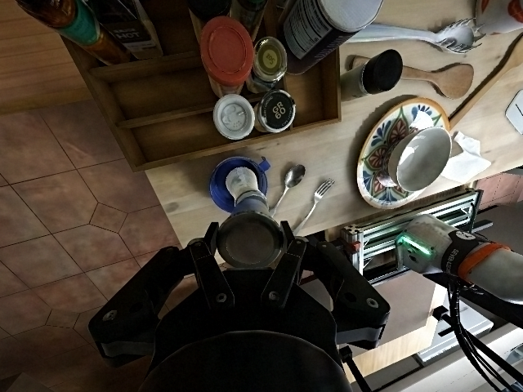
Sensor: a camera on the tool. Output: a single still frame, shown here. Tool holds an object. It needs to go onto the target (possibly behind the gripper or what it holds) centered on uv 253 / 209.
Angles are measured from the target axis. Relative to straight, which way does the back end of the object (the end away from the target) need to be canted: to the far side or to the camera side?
Far side

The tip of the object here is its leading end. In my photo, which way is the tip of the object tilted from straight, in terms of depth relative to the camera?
Away from the camera

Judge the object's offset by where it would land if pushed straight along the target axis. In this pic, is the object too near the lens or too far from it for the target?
Too far

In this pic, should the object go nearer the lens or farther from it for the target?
Nearer

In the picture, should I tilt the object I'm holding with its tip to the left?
Yes

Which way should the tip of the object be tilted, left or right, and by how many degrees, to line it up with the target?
Left, 9 degrees

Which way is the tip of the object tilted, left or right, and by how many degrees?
Right, 9 degrees

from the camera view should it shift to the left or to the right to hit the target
to the right

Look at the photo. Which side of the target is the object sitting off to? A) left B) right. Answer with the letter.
A

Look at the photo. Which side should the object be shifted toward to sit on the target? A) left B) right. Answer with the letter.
B
